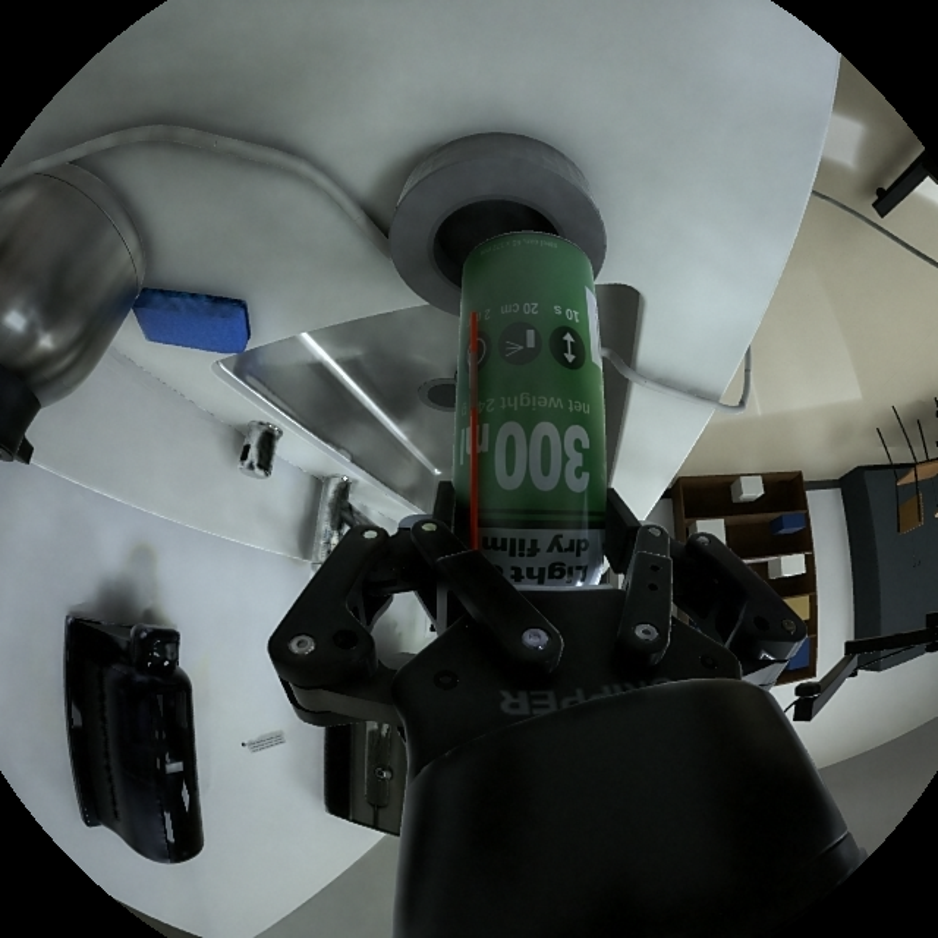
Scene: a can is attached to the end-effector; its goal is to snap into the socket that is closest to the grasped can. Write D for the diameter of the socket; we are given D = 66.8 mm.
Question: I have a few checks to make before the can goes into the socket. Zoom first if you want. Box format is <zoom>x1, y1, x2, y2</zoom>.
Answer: <zoom>260, 220, 780, 740</zoom>
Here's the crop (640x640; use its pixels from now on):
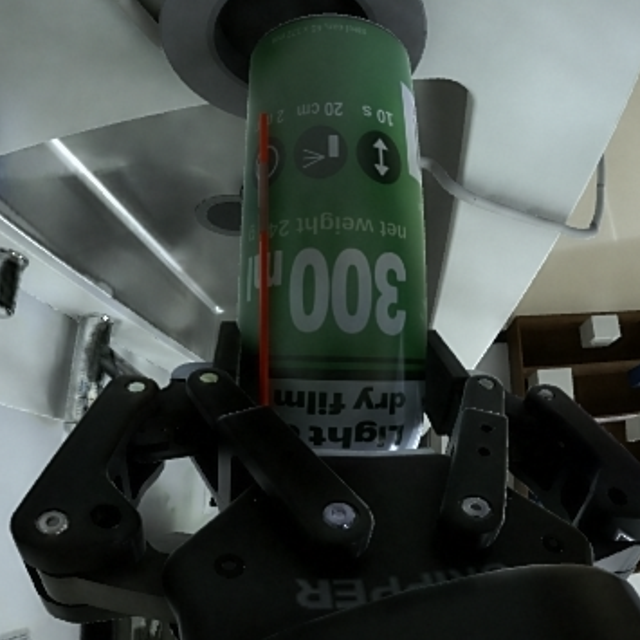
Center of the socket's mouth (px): [292, 40]
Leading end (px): [329, 61]
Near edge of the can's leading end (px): [331, 11]
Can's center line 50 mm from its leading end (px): [332, 167]
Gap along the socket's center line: 8.6 mm
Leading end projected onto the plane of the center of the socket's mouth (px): [328, 49]

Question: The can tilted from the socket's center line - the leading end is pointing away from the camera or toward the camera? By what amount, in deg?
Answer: Toward, 13.2°

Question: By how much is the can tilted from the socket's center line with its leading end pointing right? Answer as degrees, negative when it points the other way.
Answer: -0.2

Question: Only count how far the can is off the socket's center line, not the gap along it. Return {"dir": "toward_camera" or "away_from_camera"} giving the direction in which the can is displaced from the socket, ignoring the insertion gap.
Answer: {"dir": "away_from_camera"}

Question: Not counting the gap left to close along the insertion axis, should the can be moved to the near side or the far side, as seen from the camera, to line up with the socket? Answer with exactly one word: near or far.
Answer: near
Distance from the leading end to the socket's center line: 16.0 mm
